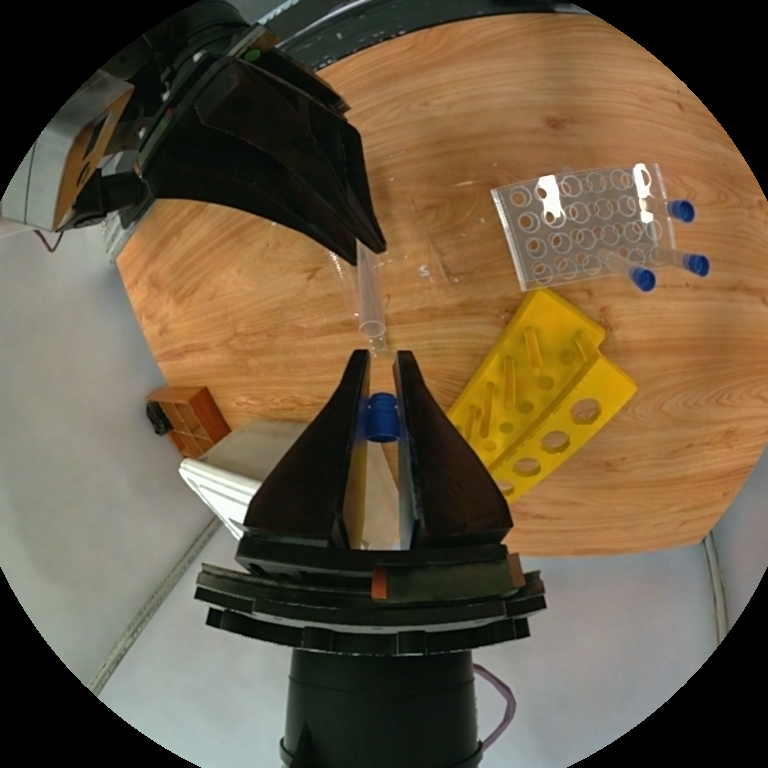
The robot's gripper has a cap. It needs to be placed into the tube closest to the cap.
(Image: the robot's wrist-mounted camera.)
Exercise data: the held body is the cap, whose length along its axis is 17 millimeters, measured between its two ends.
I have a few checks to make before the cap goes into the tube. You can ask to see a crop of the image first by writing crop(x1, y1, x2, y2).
crop(260, 280, 460, 480)
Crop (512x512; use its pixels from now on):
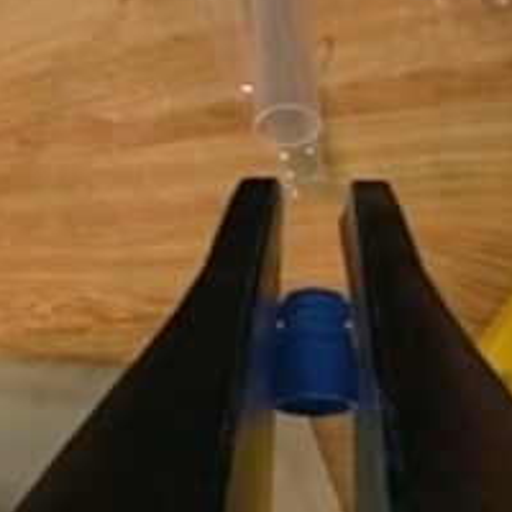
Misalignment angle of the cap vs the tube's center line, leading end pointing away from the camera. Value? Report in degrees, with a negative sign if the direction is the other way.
-1
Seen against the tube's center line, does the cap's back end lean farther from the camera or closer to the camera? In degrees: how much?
Farther, 1°
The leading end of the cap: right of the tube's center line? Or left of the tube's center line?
Right
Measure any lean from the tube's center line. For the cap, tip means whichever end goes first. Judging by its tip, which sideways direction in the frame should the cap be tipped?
Left
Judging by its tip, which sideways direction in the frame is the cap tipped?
Right
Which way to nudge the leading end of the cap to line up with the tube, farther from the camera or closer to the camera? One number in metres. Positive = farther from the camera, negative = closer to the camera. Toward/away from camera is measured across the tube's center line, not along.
+0.0043
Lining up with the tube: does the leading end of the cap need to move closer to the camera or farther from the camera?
Farther
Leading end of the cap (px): (314, 298)
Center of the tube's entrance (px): (288, 126)
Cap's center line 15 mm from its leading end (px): (314, 395)
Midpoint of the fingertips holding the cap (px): (316, 252)
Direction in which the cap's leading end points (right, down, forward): [-0.01, -0.91, 0.42]
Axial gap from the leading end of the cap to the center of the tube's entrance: 0.0352 m
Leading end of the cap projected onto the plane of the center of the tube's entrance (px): (299, 111)
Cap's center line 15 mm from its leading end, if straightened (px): (321, 394)
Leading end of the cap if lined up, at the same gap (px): (300, 310)
